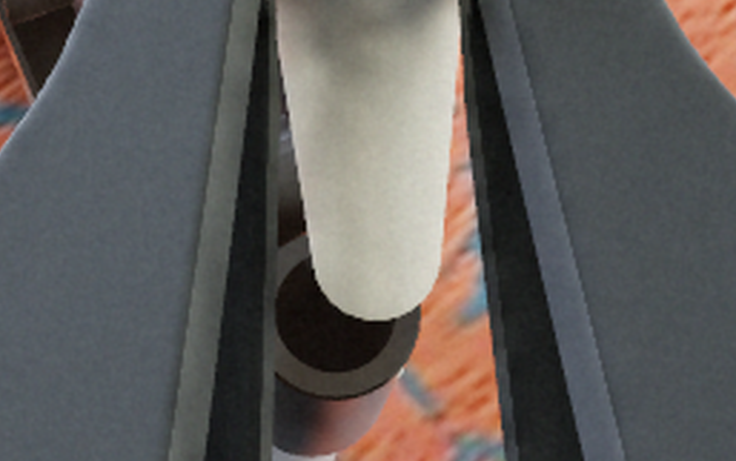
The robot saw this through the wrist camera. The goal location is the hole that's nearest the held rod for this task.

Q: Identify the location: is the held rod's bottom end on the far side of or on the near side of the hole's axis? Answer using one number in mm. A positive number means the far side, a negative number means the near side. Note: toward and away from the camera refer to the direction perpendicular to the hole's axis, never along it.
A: 2.7
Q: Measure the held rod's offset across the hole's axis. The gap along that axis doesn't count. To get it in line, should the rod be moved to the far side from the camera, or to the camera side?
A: To the camera side, 2.7 mm.
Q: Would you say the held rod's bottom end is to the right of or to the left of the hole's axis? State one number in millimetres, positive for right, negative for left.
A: 2.5
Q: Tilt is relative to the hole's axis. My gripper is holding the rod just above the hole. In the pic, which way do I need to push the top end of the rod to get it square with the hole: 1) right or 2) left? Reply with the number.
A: 1
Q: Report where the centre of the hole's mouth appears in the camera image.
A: (335, 311)
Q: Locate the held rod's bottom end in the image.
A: (376, 256)
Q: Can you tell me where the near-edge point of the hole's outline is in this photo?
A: (316, 370)
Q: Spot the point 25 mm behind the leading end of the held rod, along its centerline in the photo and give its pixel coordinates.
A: (374, 187)
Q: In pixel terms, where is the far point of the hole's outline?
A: (353, 254)
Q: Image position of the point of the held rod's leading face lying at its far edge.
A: (395, 196)
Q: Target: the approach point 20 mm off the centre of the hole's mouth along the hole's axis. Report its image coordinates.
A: (350, 261)
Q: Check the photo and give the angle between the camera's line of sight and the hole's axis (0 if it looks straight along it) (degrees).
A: 15°
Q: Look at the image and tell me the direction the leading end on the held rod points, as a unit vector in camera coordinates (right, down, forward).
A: [-0.02, 0.45, 0.89]
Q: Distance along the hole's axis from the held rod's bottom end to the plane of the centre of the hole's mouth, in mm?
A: 15.5 mm
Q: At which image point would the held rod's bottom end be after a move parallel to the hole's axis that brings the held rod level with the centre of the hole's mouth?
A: (363, 295)
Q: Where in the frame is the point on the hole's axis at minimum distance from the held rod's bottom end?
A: (346, 273)
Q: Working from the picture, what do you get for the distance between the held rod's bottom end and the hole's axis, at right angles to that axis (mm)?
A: 3.7 mm
